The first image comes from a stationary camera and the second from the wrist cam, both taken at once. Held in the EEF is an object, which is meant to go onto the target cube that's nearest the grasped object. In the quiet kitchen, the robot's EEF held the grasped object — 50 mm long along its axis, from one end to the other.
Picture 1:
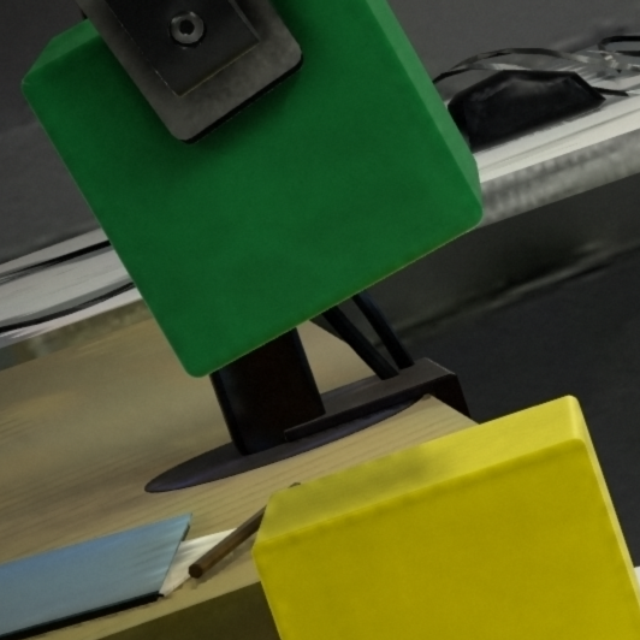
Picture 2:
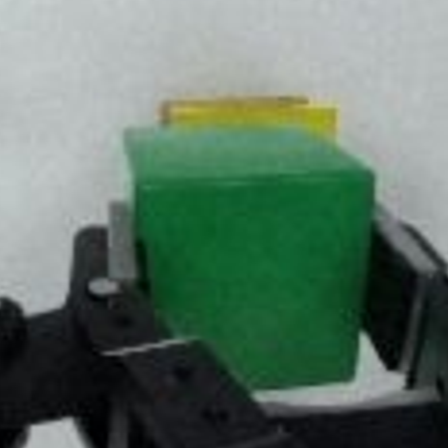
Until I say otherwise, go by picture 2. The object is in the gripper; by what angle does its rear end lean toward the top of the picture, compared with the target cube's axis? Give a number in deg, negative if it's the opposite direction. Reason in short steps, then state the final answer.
Leading end at [213, 214]
50 mm back along its center line: [257, 292]
If it were straight, that would be at [239, 250]
The difference has a component of 44.2 px toward the bottom of the picture
At about 4.86 px/mm, that's 44.2 / 4.86 = 9.1 mm
Its rear end leans asin(9.1 / 50) = 10° that way, so its leading end points toward the top of the picture
Answer: -10
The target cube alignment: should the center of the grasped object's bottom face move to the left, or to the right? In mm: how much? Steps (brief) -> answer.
Leading end at [213, 214], target cube at [259, 190]
Gap along the axis ≈ 28.6 mm
Pushed straight on, it lands at [204, 200]
Its miss has a component of 54.8 px to the left
Scale that way ≈ 3.28 px/mm
Offset = 54.8 / 3.28 = 16.7 mm
Answer: right, 16.7 mm
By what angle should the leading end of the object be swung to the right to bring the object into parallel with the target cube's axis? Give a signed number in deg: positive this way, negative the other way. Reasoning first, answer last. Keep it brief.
Leading end at [213, 214]
50 mm back along its center line: [257, 292]
If it were straight, that would be at [239, 250]
The difference has a component of 19.6 px to the right
At about 4.94 px/mm, that's 19.6 / 4.94 = 4.0 mm
Its rear end leans asin(4.0 / 50) = 5° that way, so its leading end points to the left
Answer: 5
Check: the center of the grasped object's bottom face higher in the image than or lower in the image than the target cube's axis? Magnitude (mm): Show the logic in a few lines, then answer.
Leading end at [213, 214], target cube at [259, 190]
Gap along the axis ≈ 28.6 mm
Pushed straight on, it lands at [204, 200]
Its miss has a component of 9.6 px toward the bottom of the picture
Scale that way ≈ 3.29 px/mm
Offset = 9.6 / 3.29 = 2.9 mm
Answer: lower, 2.9 mm
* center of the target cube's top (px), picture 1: [418, 466]
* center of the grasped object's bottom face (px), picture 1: [342, 275]
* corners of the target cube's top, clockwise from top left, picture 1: [265, 493], [576, 390], [583, 436], [246, 548]
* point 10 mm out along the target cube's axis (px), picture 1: [396, 402]
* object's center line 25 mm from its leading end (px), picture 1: [259, 130]
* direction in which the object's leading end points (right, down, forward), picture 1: [0.48, 0.85, 0.19]
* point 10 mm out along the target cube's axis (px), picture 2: [264, 194]
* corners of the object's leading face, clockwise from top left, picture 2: [120, 125], [306, 120], [296, 292], [122, 302]
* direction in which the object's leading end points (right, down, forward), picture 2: [-0.02, -0.16, 0.99]
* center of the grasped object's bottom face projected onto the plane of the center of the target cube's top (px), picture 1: [404, 455]
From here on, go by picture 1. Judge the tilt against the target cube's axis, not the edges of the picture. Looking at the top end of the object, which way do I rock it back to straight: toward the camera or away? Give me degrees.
Away from the camera, 4°
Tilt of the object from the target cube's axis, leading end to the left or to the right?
right
